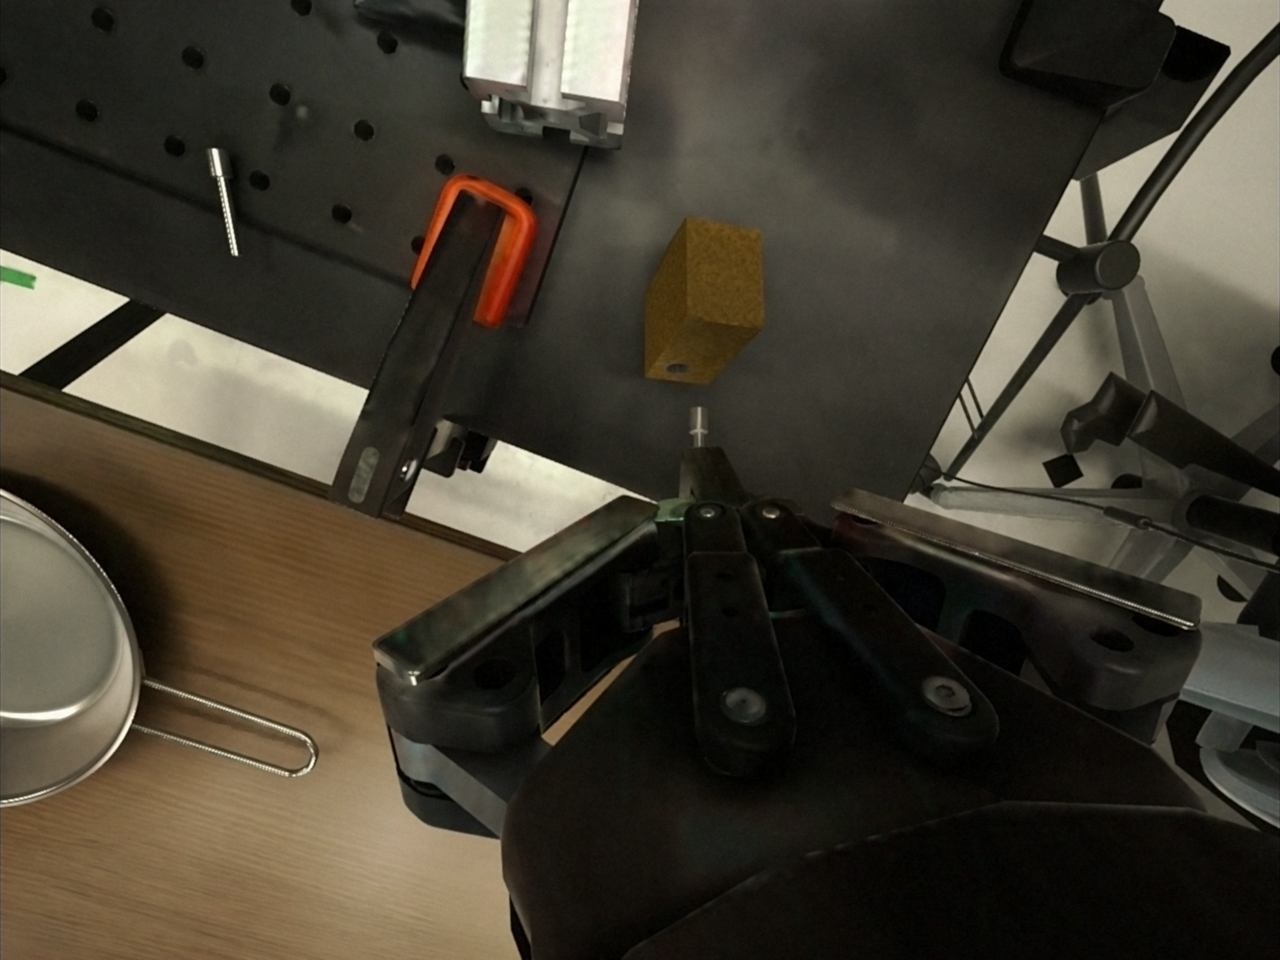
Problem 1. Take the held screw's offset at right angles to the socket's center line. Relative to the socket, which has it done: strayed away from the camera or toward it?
away
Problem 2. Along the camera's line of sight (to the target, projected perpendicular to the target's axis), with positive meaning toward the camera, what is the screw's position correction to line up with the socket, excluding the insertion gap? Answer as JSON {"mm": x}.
{"mm": 2.3}
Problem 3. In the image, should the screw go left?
Yes
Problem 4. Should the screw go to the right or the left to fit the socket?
It should go to the left.
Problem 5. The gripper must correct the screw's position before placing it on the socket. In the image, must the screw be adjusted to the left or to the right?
To the left
